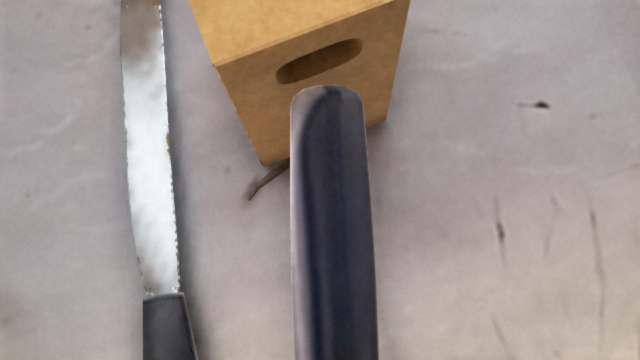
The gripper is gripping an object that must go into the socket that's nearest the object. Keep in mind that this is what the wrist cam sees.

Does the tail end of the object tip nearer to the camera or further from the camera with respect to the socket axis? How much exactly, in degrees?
8 deg further
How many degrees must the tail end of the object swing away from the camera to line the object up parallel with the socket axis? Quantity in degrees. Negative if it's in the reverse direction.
-8
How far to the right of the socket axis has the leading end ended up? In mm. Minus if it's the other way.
-0.5
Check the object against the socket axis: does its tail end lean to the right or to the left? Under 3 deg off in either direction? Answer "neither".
left
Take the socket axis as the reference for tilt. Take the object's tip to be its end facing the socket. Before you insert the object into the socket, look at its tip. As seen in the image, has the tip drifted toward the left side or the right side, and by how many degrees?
The right side, 20 degrees
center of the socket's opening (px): [319, 62]
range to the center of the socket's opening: 12.3 cm
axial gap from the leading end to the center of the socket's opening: 4.5 mm
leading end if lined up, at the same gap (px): [328, 85]
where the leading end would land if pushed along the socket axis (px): [316, 62]
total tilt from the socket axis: 21 deg
